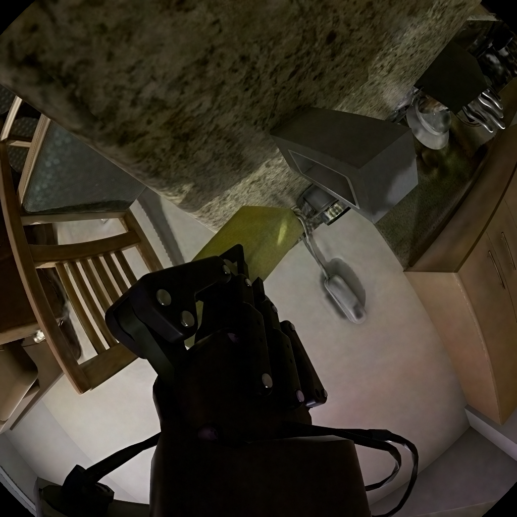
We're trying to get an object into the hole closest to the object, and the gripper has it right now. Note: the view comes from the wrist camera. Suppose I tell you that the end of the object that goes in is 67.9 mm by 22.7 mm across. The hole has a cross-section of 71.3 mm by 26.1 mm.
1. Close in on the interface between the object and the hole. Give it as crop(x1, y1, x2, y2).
crop(210, 130, 390, 310)
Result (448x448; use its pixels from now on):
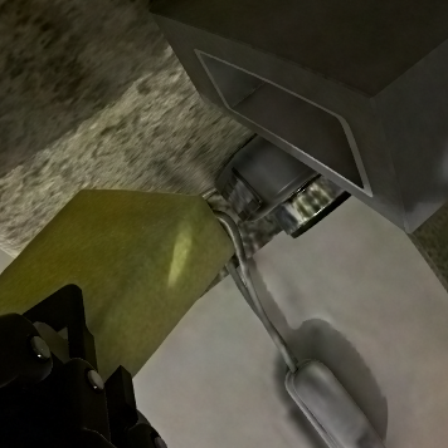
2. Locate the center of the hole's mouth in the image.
(274, 111)
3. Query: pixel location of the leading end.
(152, 212)
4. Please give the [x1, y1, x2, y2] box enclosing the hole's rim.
[197, 51, 365, 191]
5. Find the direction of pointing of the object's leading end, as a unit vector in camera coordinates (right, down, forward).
[0.63, -0.74, 0.25]
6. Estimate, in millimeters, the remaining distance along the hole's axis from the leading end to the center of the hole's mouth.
46.6 mm
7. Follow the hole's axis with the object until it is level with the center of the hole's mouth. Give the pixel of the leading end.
(259, 128)
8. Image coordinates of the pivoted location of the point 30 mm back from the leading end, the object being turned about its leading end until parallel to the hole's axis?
(82, 269)
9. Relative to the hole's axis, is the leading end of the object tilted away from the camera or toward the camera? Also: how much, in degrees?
away, 20.7 degrees
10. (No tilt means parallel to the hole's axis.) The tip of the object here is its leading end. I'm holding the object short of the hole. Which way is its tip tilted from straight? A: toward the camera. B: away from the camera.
B
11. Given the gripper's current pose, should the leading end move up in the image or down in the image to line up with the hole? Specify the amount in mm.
up, 1.3 mm
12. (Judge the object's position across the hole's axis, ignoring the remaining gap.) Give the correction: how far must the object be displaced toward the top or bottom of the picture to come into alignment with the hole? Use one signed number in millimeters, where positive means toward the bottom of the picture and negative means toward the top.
-1.3 mm
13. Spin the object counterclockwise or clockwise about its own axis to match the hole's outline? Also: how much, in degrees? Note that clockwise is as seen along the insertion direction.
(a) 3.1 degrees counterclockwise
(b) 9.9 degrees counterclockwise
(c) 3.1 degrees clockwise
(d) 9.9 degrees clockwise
d
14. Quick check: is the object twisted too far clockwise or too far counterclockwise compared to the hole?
counterclockwise
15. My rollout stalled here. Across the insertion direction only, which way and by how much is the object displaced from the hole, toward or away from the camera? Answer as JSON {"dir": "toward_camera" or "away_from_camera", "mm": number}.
{"dir": "away_from_camera", "mm": 23.8}
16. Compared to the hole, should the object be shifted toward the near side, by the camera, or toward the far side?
Toward the near side, 23.8 mm.
